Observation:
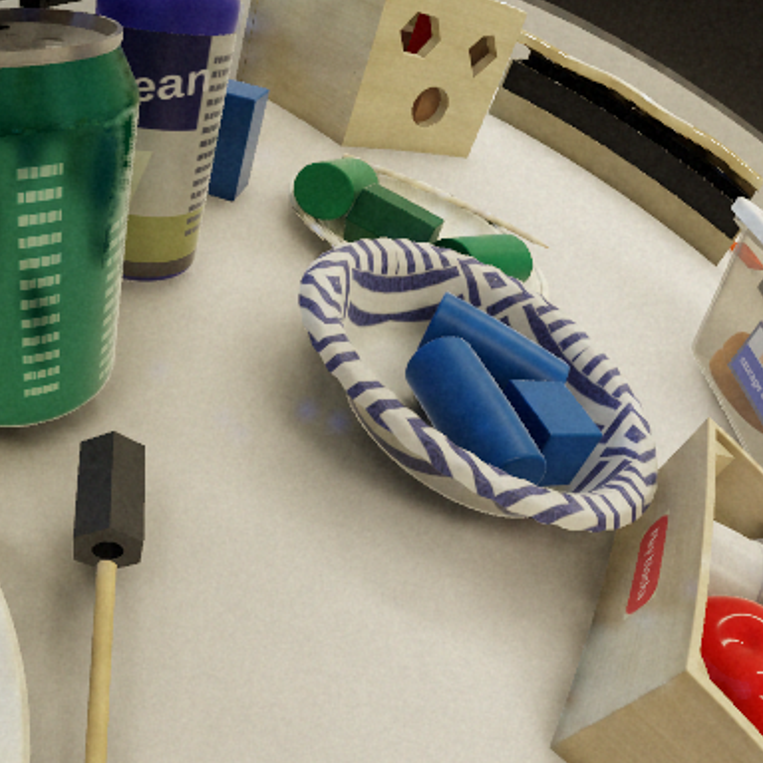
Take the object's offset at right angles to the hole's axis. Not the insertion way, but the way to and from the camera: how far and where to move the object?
3 mm farther from the camera
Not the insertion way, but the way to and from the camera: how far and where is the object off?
3 mm too close to the camera
